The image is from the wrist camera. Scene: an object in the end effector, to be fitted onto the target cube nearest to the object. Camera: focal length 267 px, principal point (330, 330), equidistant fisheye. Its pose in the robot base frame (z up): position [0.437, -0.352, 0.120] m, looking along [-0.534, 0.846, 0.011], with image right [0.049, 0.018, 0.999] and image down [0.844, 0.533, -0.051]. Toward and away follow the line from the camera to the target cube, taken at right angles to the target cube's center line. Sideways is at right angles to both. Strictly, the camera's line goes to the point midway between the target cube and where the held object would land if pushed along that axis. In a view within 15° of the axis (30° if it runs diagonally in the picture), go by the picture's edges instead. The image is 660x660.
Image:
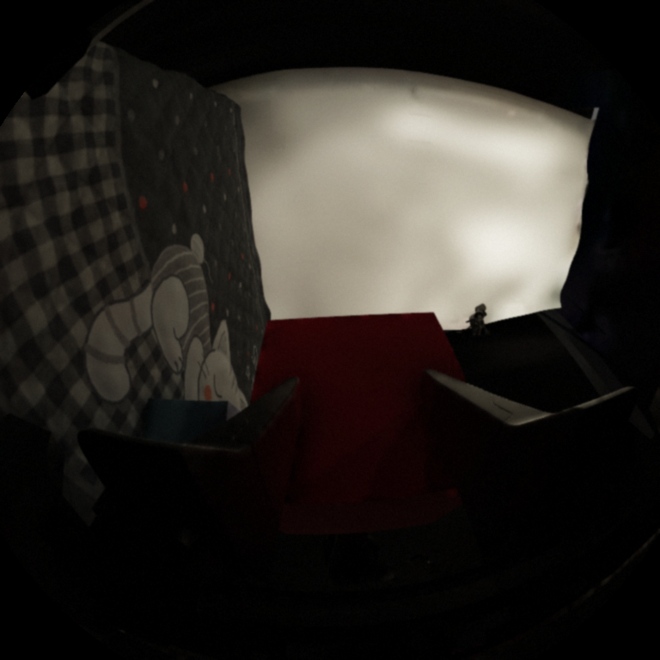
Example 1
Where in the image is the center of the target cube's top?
(241, 456)
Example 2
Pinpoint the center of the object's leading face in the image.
(273, 439)
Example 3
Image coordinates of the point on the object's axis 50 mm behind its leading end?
(359, 437)
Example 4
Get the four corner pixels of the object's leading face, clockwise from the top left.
(267, 319), (291, 413), (285, 533), (233, 500)
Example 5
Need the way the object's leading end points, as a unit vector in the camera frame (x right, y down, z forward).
[-1.00, 0.05, 0.00]
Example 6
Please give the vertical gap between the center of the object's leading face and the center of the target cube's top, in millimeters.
25 mm
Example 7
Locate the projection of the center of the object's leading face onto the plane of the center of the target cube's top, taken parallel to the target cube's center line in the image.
(234, 438)
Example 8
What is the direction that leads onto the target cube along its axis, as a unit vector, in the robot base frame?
[0.00, 0.00, -1.00]
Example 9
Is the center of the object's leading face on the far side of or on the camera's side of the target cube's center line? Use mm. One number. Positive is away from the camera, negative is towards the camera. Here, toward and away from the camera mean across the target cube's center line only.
-13
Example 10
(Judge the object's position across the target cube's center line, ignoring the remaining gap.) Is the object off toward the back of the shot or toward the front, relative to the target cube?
Toward the front
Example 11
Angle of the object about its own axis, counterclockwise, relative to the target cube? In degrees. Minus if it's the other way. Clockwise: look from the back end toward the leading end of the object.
-17.6
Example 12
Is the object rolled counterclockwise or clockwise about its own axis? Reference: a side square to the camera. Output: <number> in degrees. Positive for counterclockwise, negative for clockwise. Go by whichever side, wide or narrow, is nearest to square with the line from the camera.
-26.5
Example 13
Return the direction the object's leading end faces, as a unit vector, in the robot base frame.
[-0.01, 0.01, -1.00]
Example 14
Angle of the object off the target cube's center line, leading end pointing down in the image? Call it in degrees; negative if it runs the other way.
-0.5
